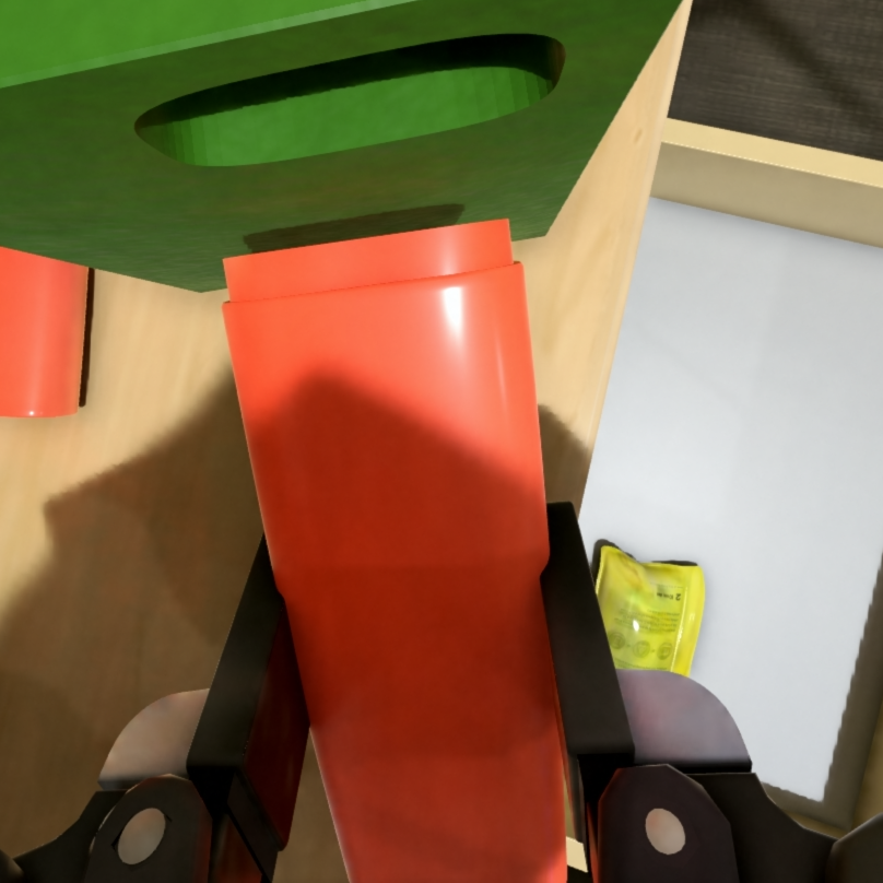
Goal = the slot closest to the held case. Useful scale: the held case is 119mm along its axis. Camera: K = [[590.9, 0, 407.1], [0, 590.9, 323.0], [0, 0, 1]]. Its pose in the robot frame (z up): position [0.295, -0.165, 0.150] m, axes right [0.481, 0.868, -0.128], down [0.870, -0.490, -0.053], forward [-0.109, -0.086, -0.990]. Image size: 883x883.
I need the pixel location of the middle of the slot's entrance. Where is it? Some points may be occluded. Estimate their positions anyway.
(351, 110)
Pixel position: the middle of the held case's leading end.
(365, 238)
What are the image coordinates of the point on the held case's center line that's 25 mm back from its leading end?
(390, 406)
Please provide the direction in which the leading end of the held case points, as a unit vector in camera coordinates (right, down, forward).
[-0.14, -0.98, -0.14]
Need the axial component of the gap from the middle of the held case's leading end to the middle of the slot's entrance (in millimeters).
8.3
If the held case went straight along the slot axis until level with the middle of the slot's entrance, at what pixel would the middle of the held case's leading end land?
(357, 181)
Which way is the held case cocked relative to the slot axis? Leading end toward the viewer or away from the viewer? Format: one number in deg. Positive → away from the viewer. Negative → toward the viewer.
-12
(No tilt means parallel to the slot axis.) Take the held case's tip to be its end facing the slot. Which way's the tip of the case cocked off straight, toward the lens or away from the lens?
Toward
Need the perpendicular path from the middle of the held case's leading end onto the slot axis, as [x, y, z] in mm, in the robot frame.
[1.5, 4.0, 22.9]
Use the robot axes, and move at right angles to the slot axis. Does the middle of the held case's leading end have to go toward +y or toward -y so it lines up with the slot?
+y
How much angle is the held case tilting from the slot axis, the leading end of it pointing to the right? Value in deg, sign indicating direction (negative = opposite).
0
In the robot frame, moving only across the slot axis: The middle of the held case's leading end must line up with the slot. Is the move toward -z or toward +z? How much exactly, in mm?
22.9 mm +z
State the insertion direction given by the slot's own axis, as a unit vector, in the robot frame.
[-0.94, 0.35, 0.00]
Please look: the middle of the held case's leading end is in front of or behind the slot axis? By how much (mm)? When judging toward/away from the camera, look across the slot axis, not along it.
23.3 mm behind
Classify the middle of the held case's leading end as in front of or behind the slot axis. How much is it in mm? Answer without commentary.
23.3 mm behind
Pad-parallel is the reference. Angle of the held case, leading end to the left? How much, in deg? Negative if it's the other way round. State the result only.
0
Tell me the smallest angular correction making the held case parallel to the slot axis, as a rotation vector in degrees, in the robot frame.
[-4, -12, 2]
